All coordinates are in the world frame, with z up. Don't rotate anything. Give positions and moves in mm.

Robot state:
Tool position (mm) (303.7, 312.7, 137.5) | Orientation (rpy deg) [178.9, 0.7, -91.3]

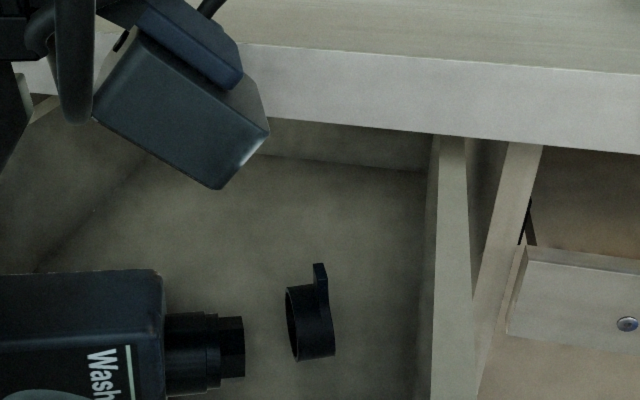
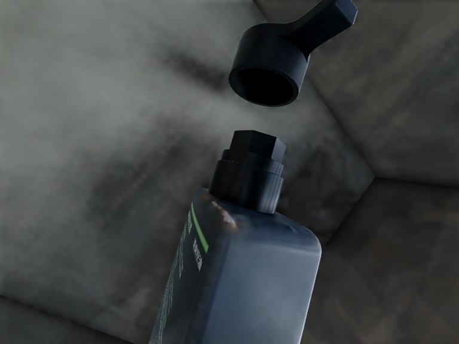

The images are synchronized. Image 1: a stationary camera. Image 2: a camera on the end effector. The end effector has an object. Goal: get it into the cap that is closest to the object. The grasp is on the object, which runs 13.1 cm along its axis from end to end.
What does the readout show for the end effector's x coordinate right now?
303.7
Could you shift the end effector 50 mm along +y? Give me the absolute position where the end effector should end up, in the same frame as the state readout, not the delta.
(303.7, 362.7, 137.5)
